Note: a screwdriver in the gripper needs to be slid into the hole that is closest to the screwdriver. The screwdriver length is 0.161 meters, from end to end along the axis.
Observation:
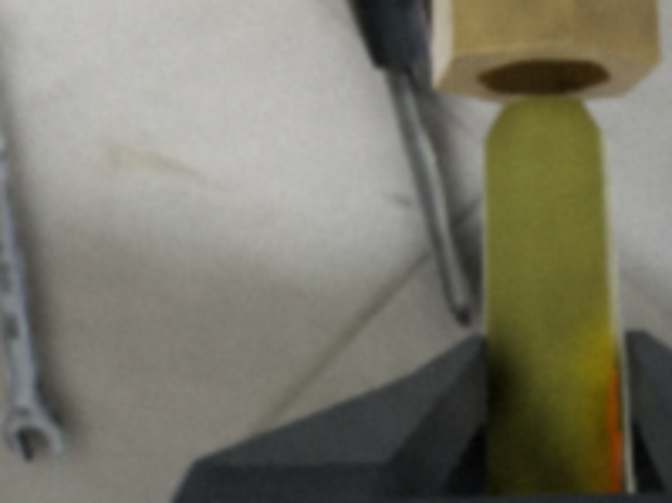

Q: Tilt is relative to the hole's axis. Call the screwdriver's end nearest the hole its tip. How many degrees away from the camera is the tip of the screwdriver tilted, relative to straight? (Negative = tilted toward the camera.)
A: 5°
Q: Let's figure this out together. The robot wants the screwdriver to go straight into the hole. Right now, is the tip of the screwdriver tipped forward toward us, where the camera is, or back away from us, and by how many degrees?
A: Back away from us, 5 degrees.
